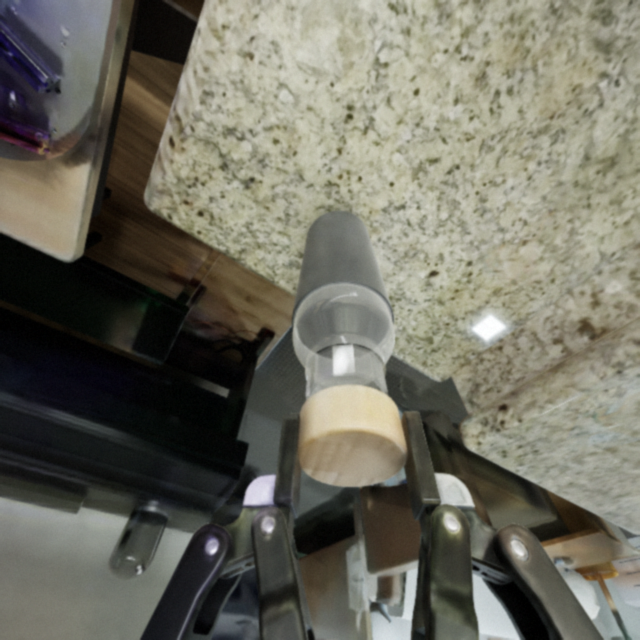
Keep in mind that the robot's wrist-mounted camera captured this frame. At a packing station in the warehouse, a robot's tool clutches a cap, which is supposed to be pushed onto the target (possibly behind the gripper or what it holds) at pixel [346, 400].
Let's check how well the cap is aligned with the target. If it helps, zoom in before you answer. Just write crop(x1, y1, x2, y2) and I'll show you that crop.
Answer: crop(280, 370, 420, 510)
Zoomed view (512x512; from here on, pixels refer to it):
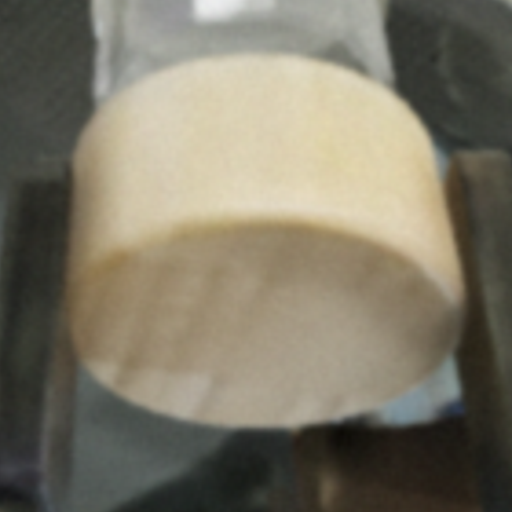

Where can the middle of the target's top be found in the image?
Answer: [243, 112]

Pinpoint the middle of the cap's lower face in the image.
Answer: [250, 172]

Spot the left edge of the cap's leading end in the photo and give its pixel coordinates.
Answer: [73, 178]

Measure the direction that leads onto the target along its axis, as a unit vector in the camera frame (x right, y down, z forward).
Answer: [0.03, -0.59, 0.81]

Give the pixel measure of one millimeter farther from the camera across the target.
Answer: 4.5

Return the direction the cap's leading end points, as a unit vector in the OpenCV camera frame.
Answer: [0.02, -0.58, 0.81]

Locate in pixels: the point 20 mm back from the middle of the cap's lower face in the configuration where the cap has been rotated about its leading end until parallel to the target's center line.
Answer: [259, 312]

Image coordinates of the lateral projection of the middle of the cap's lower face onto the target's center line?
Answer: [246, 160]

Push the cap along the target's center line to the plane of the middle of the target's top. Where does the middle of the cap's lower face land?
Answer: [248, 123]

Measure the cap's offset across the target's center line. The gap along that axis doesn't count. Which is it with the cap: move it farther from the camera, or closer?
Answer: Move it closer to the camera, 2.6 mm.

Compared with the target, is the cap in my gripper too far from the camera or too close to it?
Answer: It's too far from the camera.

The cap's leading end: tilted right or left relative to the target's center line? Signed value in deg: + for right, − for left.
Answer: 0

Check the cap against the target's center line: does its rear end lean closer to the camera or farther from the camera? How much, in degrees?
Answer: closer, 1°

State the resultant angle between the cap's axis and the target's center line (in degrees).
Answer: 1°
